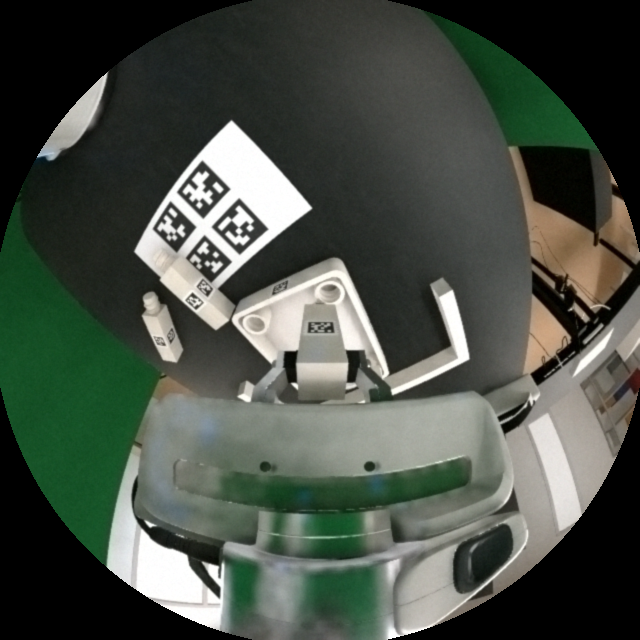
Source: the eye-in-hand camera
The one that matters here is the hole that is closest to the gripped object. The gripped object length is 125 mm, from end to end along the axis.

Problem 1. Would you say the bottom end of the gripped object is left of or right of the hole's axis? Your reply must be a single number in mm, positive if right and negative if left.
-12

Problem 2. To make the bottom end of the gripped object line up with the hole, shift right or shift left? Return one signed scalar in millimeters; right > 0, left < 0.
12

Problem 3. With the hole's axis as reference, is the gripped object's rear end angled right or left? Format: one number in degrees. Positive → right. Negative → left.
1

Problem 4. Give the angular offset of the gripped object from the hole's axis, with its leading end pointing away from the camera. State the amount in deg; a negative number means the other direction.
16

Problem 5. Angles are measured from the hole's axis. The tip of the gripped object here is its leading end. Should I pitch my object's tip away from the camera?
No.

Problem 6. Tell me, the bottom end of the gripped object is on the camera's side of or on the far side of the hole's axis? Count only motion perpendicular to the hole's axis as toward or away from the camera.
Far side

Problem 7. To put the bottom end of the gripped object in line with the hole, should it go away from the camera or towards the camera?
Towards

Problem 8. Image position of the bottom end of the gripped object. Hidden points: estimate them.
[319, 309]

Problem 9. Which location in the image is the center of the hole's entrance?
[329, 293]

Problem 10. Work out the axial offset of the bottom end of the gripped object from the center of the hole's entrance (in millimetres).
5 mm

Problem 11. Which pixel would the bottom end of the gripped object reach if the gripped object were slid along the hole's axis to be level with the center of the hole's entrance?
[319, 306]
